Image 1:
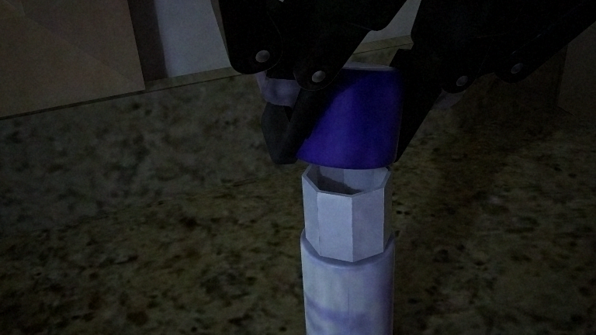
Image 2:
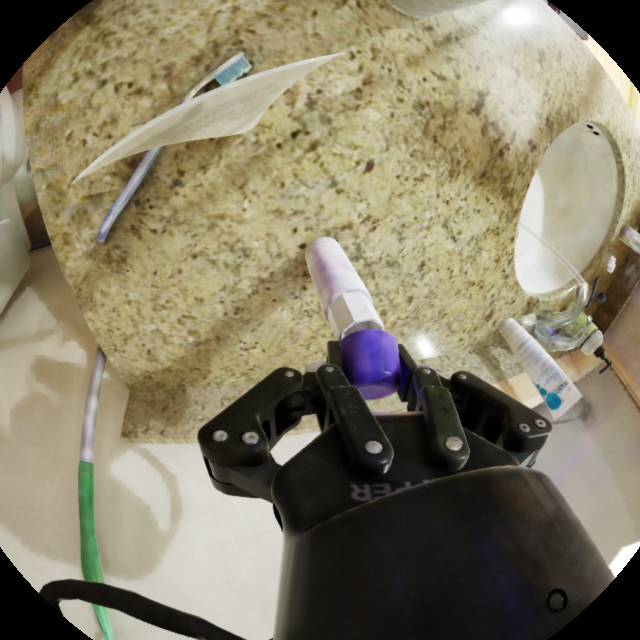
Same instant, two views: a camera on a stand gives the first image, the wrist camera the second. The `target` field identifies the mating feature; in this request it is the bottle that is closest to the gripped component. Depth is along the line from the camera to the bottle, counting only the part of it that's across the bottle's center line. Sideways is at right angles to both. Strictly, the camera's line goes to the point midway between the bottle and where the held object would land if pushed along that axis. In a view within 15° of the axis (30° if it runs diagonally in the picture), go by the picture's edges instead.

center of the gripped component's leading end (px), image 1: (342, 157)
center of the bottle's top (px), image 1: (346, 172)
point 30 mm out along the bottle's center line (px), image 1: (345, 92)
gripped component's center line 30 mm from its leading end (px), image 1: (349, 68)
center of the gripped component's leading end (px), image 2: (367, 344)
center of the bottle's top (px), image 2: (361, 337)
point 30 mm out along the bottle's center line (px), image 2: (378, 375)
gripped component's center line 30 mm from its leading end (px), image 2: (370, 390)
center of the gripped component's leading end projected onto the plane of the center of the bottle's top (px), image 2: (364, 336)
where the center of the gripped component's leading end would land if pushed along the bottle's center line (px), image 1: (342, 173)

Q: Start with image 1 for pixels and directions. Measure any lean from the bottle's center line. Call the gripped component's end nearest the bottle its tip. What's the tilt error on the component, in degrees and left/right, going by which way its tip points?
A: 6° left

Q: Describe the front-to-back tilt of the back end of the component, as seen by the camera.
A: Leaning away from the camera

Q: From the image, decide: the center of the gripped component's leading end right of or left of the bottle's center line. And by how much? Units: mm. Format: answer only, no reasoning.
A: left, 1.5 mm

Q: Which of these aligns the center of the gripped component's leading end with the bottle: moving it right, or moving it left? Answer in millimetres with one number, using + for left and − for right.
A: -1.5
